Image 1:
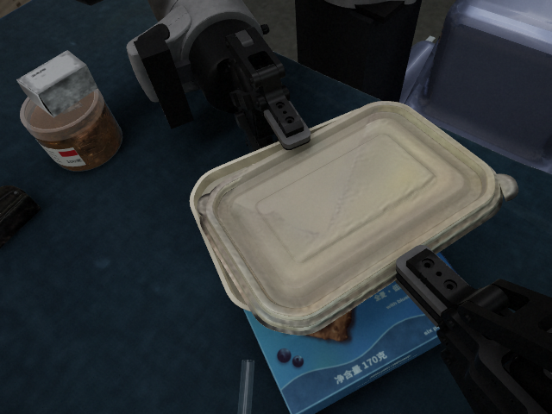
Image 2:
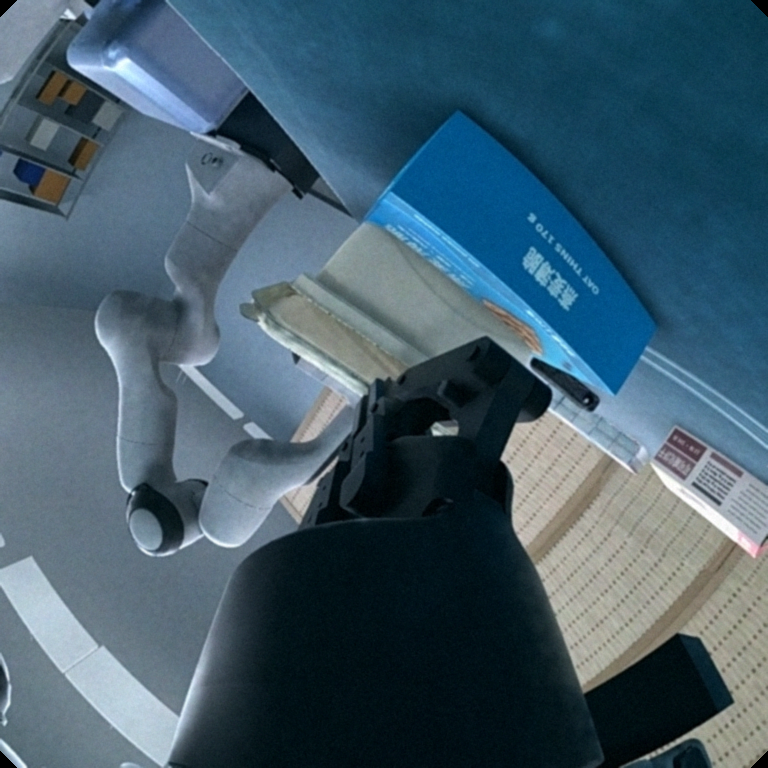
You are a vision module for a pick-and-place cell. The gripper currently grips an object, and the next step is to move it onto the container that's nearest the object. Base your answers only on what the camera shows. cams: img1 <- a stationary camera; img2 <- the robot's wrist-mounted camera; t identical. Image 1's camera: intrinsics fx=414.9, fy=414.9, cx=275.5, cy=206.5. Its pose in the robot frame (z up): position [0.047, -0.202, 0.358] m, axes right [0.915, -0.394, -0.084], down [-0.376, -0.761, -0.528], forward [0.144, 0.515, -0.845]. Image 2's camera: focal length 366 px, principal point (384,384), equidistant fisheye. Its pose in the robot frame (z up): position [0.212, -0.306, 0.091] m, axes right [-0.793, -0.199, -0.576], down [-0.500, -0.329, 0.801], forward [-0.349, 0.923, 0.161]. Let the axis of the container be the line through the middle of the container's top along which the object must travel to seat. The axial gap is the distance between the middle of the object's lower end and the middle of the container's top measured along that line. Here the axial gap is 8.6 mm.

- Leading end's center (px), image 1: (345,200)
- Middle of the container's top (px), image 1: (323,195)
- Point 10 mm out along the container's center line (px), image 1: (323,188)
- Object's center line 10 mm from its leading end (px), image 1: (345,191)
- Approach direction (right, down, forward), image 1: [0.08, 0.53, 0.84]
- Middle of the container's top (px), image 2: (397,350)
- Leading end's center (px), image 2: (385,359)
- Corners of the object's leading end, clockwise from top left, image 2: (237,293), (292,277), (465,396), (513,475)
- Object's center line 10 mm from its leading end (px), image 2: (377,370)
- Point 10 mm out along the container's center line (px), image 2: (389,361)
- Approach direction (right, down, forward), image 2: [0.58, -0.80, -0.16]
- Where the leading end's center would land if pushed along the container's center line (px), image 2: (392,349)
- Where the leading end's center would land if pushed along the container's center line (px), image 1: (344,207)
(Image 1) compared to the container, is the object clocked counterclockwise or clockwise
counterclockwise
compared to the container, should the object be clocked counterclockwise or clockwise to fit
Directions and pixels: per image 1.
clockwise
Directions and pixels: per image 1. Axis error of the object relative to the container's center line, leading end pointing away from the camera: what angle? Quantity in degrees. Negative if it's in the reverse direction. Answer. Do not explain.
-4
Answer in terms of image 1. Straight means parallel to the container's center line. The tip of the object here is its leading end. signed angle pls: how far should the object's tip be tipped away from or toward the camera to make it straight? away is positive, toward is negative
+4°
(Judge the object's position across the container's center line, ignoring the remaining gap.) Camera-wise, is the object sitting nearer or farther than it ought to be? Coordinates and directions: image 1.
nearer
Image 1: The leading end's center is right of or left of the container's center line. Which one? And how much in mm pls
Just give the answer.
Right, 15.1 mm
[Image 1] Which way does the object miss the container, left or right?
right
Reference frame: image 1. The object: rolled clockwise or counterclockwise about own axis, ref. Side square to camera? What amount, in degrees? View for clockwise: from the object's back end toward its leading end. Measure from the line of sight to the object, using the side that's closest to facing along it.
Counterclockwise, 36 degrees
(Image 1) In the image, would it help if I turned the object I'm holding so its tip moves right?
No
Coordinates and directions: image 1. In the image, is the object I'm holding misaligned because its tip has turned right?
Yes
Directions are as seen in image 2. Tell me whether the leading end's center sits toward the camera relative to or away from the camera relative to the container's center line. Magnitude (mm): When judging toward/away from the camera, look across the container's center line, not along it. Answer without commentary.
Toward, 16.9 mm
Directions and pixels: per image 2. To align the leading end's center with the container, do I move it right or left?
Right
